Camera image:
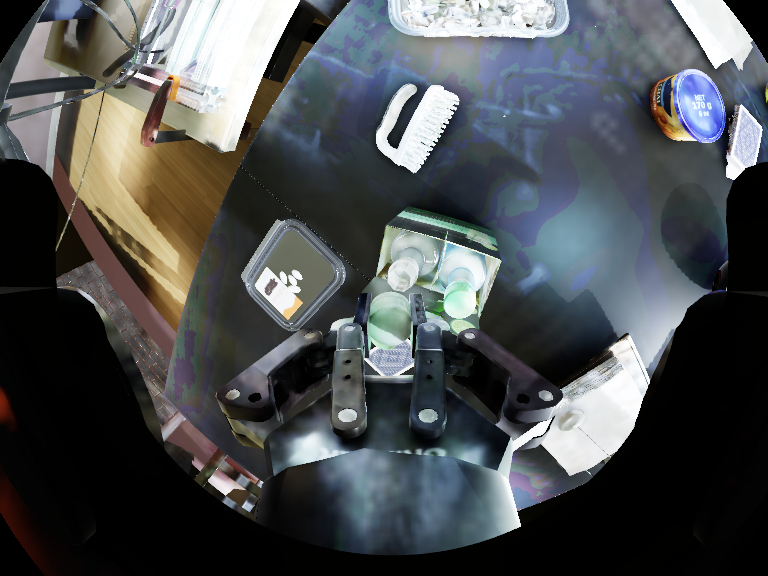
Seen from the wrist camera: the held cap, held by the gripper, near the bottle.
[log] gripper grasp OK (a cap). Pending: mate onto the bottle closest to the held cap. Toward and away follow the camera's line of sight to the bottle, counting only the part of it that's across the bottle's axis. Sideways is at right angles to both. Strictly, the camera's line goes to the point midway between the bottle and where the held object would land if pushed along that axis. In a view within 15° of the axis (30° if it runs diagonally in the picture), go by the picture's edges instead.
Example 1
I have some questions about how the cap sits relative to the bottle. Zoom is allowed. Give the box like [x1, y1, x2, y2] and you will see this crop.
[340, 250, 460, 370]
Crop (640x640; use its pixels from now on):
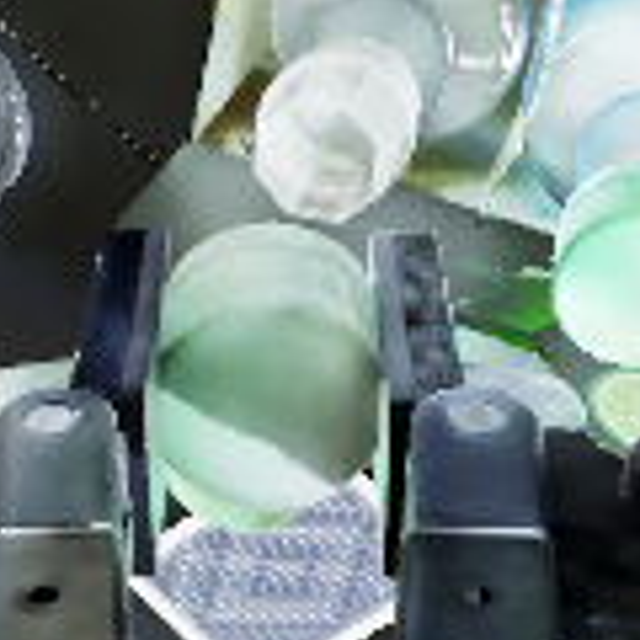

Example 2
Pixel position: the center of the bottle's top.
[319, 159]

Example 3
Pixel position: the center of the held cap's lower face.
[269, 323]

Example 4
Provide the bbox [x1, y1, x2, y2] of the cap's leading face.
[158, 222, 379, 418]

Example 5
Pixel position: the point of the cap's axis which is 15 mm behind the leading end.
[268, 389]

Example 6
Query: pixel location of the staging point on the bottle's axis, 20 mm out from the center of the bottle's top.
[287, 216]

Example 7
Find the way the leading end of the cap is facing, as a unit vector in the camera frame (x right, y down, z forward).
[0.02, -0.40, 0.92]

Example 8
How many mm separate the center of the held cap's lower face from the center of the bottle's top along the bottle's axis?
58 mm

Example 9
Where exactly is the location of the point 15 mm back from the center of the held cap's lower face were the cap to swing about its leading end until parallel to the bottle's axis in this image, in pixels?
[234, 390]

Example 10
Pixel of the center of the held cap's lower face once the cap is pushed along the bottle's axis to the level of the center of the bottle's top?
[366, 133]

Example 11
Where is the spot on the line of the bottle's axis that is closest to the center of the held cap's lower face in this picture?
[211, 352]

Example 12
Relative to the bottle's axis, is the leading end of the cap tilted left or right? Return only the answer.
left

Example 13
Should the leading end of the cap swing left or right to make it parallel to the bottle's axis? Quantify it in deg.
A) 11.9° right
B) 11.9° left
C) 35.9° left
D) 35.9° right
A

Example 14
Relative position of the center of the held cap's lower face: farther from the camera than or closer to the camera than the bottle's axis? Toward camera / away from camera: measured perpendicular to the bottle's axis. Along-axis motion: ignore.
closer

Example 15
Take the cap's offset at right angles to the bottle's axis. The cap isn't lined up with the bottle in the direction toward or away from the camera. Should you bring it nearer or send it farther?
Farther

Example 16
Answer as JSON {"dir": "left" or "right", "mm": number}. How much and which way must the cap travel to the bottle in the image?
{"dir": "left", "mm": 4}

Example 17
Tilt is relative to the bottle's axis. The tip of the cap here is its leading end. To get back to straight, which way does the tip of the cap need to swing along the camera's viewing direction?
Toward the camera

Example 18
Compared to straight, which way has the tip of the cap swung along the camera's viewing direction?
Away from the camera
